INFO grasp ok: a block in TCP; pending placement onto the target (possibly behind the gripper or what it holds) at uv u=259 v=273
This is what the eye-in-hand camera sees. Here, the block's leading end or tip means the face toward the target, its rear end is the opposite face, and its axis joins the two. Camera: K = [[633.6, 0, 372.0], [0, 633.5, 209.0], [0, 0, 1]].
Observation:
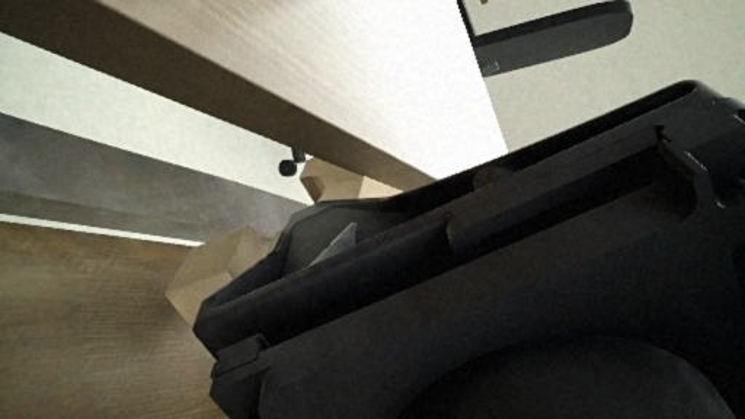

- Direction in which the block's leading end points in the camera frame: [-0.88, 0.32, 0.34]
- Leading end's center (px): (309,237)
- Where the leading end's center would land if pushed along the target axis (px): (230,266)
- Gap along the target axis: 33.3 mm

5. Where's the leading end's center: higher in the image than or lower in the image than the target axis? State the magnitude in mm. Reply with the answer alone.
Higher, 5.9 mm

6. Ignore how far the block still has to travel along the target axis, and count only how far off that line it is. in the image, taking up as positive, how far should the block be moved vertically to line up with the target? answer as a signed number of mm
-5.9 mm

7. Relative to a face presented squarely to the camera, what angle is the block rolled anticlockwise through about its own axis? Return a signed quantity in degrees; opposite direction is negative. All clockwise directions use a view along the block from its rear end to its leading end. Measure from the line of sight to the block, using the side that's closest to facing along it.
29

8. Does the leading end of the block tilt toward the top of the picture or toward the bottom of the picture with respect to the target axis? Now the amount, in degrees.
Up, 1°

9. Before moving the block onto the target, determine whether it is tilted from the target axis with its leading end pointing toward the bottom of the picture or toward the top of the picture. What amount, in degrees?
Up, 1°

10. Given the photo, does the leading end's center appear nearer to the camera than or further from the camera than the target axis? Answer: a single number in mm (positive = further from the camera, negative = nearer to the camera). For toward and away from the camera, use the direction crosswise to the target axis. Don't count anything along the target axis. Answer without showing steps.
-17.0

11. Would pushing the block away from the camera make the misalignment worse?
No
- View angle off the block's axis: 64°
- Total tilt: 1°
